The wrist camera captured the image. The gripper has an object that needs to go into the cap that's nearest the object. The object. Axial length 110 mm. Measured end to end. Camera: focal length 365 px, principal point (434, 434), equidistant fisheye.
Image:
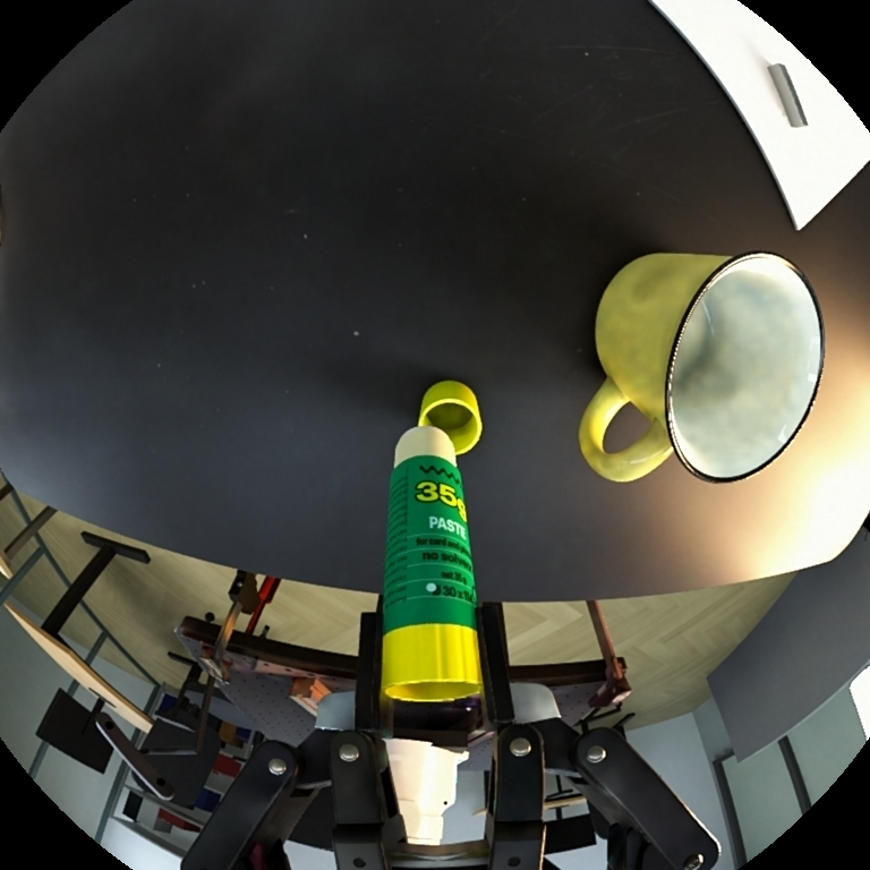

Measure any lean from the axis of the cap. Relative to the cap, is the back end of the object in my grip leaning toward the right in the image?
Yes

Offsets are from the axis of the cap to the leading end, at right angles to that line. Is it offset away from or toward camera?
Away

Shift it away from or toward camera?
Toward

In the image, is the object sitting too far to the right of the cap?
No

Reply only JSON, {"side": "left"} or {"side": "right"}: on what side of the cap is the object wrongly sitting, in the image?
{"side": "left"}

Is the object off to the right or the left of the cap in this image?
The left

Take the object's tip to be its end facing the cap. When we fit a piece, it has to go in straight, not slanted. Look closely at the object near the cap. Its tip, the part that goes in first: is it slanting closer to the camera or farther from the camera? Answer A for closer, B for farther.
A
